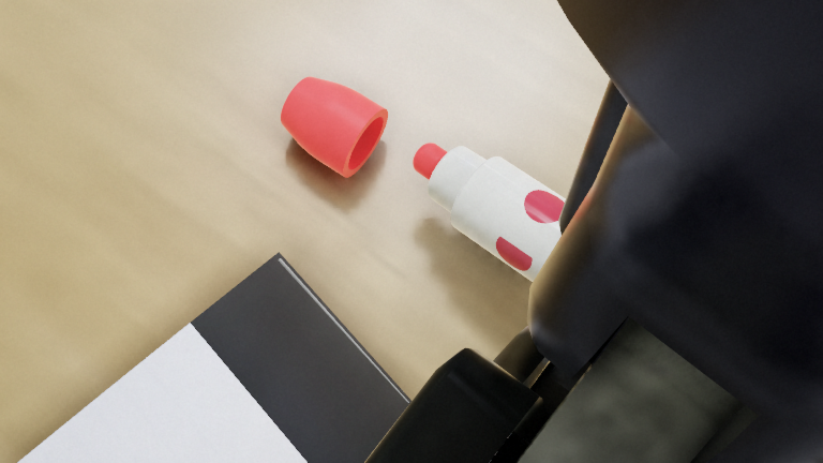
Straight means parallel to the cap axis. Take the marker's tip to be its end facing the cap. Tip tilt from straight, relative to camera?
12° away from the camera.

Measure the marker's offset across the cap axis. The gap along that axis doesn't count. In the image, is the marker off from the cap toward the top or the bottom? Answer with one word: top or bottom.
top

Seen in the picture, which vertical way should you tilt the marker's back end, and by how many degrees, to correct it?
Up, 2°

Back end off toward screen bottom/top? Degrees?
Toward screen bottom, 2°

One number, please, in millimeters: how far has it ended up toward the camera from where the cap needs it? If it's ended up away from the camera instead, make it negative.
+7 mm

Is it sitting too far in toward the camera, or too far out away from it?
Too far in toward the camera
